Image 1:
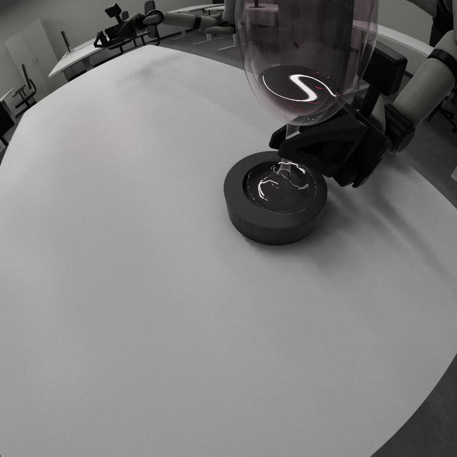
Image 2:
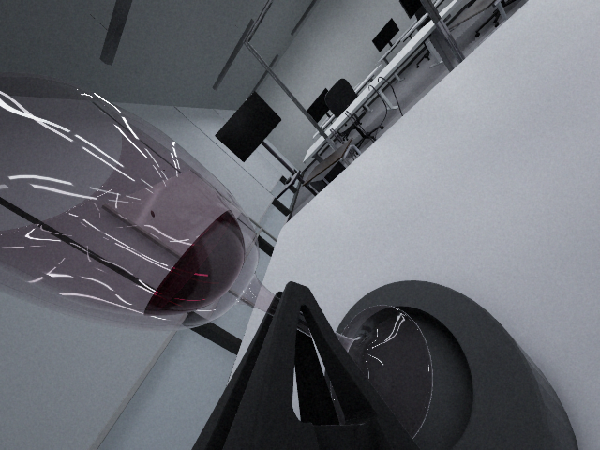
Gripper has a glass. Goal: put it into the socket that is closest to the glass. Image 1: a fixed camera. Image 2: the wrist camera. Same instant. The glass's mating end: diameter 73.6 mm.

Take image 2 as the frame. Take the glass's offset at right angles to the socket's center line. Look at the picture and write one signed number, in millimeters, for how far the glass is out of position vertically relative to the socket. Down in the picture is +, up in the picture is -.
+7 mm
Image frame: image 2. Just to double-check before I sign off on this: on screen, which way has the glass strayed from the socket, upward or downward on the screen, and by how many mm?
Downward, 7 mm
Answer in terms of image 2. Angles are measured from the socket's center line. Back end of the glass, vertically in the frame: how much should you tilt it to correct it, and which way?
3.9°, up
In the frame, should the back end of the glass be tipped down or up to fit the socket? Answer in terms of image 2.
up
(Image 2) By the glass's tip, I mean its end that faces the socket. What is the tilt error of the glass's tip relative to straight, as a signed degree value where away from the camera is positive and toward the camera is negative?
-6.2°
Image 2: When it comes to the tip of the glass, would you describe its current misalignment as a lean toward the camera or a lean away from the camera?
Toward
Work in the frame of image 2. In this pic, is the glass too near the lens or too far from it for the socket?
Too far
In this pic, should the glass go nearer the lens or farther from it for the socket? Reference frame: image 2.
Nearer
